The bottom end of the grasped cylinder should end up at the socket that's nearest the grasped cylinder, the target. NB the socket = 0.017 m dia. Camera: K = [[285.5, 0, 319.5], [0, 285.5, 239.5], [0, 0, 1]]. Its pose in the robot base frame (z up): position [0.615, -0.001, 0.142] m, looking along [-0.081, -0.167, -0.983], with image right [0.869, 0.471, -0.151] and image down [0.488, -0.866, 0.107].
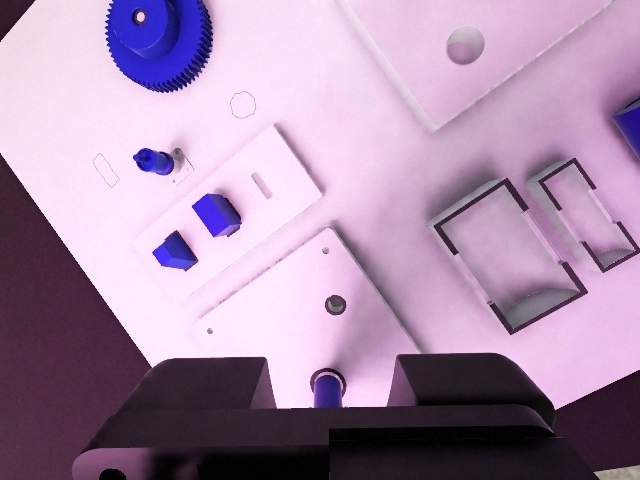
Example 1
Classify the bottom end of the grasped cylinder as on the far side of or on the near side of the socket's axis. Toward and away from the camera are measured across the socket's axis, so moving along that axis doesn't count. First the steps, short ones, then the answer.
Leading end at (327, 386), socket at (328, 385)
Gap along the axis ≈ 4.1 mm
Pushed straight in, it lands at (328, 382)
Its miss has a component of 2.9 px to the near side
Scale that way ≈ 1.55 px/mm
Offset = 2.9 / 1.55 = 1.9 mm
Answer: Near side
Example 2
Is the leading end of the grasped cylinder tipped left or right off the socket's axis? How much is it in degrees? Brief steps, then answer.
Leading end at (327, 386)
10 mm back along its center line: (327, 398)
If it were straight, that would be at (325, 397)
The difference has a component of 2.8 px right
At about 1.84 px/mm, that's 2.8 / 1.84 = 1.5 mm
Its back end leans asin(1.5 / 10) = 9° that way, so its leading end points left
Answer: Left, 9°
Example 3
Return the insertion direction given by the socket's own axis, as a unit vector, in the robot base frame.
[0.00, 0.00, -1.00]
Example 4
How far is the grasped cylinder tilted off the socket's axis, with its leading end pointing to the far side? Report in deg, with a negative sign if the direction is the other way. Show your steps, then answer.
If it were straight, the grasped cylinder would be seen about 34° from end-on
It's seen about 36° from end-on
Its back end leans 36 - 34 = 2° to the far side, so its leading end points to the near side
Answer: -2
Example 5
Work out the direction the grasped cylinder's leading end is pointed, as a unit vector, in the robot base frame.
[-0.15, -0.02, -0.99]
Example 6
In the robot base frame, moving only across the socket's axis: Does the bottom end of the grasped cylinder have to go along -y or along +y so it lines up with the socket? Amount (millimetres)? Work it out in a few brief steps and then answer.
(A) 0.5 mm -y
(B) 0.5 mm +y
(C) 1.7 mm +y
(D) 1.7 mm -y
Move right ≈ 0.4 mm, along [0.95, 0.31, 0.00]
Move to the far side ≈ 1.9 mm, along [0.31, -0.95, 0.00]
y: 0.4 × 0.31 + 1.9 × -0.95 = -1.7 mm
Answer: D
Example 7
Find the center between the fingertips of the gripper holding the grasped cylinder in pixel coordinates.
(326, 414)
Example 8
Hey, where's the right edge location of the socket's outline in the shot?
(342, 389)
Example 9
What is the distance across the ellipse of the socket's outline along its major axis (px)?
29 px
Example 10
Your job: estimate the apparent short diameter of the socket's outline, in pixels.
26 px
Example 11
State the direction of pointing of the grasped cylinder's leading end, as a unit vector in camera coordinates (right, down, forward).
[0.00, -0.16, 0.99]
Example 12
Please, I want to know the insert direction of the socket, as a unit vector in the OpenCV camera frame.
[0.15, -0.11, 0.98]
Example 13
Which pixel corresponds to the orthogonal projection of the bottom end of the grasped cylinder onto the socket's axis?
(327, 389)
